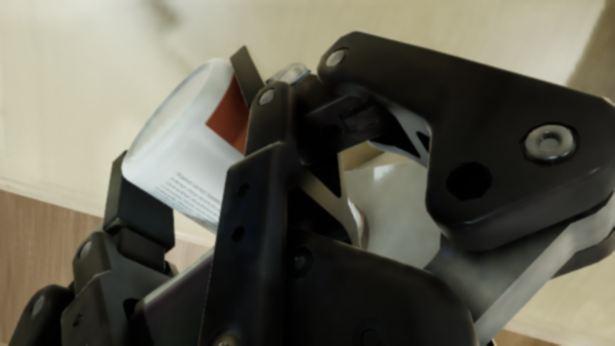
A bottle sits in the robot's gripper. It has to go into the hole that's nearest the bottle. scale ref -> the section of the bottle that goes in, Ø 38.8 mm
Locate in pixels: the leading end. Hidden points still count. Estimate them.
[330, 237]
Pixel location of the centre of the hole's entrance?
[336, 243]
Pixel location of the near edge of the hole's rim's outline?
[365, 254]
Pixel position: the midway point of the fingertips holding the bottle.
[196, 118]
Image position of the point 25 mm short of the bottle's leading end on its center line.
[293, 209]
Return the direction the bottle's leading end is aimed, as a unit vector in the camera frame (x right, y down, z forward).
[0.64, 0.57, 0.51]
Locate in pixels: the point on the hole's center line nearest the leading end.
[325, 239]
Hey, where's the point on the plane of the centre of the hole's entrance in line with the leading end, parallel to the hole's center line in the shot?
[341, 242]
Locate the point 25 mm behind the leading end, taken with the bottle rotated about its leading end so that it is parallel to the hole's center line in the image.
[285, 221]
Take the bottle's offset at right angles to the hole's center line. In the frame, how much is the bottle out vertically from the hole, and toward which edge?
1 mm, toward the top edge
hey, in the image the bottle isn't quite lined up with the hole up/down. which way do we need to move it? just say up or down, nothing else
down
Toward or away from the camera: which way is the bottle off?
Toward the camera
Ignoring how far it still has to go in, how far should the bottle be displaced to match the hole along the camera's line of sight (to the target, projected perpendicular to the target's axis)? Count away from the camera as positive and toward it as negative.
+3 mm
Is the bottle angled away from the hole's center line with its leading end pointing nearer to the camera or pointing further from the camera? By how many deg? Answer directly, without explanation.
3° further
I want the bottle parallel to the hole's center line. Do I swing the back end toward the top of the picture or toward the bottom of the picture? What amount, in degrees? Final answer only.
13° down
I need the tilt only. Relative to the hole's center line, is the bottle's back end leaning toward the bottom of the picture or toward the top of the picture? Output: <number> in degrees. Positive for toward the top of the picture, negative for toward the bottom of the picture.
13
